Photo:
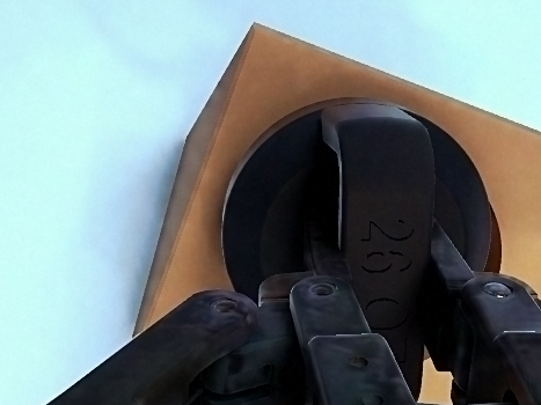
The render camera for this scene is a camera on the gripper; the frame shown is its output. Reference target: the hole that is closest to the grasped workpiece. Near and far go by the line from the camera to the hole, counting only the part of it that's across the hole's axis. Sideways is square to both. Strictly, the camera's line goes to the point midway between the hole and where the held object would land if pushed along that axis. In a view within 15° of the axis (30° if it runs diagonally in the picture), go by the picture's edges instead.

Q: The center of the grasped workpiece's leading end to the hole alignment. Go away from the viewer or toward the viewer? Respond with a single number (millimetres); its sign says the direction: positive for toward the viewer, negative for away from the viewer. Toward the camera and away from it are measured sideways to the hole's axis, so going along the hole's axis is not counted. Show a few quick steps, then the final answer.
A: Leading end at (348, 223), hole at (378, 262)
Gap along the axis ≈ 4.5 mm
Pushed straight in, it lands at (346, 218)
Its miss has a component of 52.8 px toward the viewer
Scale that way ≈ 3.02 px/mm
Offset = 52.8 / 3.02 = 17.5 mm
So: -17.5
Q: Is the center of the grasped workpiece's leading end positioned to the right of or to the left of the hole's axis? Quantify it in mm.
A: Left, 3.6 mm
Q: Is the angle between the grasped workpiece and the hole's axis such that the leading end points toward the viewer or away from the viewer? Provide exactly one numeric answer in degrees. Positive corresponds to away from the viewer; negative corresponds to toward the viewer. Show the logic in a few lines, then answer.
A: If it were straight, the grasped workpiece would be seen about 20° from end-on
It's seen about 18° from end-on
Its rear end leans 20 - 18 = 2° toward the viewer, so its leading end points away from the viewer
So: 2
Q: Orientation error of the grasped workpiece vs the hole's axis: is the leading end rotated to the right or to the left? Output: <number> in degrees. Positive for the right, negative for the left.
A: -2
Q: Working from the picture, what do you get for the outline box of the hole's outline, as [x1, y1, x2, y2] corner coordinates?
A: [256, 143, 501, 370]
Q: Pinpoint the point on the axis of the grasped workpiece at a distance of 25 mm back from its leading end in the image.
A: (362, 250)
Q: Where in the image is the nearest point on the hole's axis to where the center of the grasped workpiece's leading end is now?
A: (380, 268)
